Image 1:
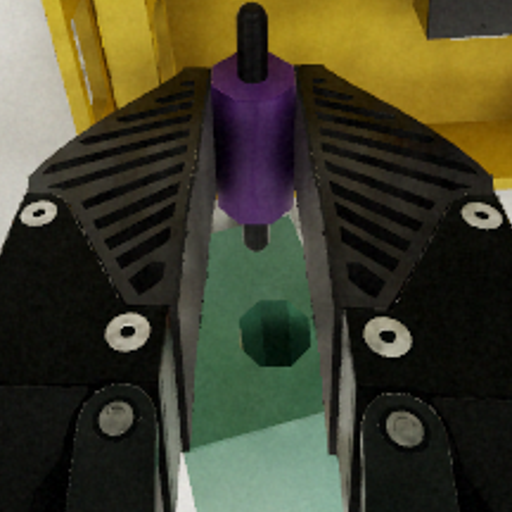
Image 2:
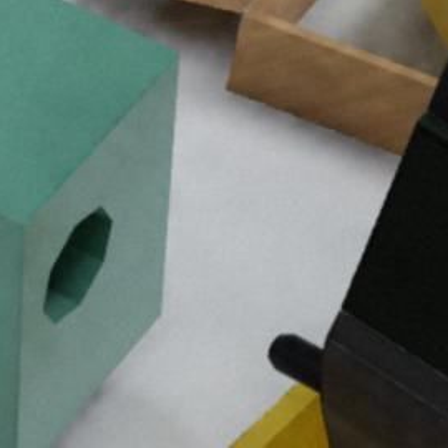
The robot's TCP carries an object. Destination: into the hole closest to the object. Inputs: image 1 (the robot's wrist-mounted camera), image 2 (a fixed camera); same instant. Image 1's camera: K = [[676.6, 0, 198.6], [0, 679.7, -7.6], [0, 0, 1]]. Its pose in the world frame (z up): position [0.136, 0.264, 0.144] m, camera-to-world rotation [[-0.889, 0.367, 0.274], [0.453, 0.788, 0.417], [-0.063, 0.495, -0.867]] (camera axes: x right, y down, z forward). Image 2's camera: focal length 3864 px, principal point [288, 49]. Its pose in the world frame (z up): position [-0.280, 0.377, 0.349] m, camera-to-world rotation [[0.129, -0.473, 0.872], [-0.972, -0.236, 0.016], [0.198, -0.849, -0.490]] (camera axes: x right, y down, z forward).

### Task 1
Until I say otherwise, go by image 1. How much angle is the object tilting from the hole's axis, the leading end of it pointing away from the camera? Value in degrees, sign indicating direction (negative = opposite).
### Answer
-1
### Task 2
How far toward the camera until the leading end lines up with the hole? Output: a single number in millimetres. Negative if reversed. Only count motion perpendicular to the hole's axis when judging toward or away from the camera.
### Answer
-0.3
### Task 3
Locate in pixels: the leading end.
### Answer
[256, 245]
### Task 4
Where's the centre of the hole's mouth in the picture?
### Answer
[274, 332]
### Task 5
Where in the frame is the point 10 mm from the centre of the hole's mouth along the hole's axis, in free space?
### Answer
[272, 306]
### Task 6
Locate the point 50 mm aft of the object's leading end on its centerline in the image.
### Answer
[252, 61]
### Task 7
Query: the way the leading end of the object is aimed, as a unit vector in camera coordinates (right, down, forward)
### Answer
[0.05, 0.88, 0.48]
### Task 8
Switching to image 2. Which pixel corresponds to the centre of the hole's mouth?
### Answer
[77, 265]
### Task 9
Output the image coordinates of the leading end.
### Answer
[274, 346]
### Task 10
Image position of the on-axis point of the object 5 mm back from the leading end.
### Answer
[303, 361]
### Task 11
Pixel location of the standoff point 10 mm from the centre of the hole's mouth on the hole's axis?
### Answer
[135, 293]
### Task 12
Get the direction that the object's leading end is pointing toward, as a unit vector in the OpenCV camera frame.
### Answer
[-0.83, -0.42, 0.36]
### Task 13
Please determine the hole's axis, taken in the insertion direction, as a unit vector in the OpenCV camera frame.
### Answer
[-0.86, -0.39, 0.32]
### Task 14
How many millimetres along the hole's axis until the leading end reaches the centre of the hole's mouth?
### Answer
32.1 mm
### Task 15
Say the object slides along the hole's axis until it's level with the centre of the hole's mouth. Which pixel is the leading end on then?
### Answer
[86, 256]
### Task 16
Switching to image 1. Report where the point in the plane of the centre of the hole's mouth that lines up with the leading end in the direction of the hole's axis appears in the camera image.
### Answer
[264, 333]
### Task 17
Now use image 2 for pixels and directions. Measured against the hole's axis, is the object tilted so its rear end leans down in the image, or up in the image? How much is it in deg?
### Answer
Down, 2°
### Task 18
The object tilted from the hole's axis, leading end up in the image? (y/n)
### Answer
Yes
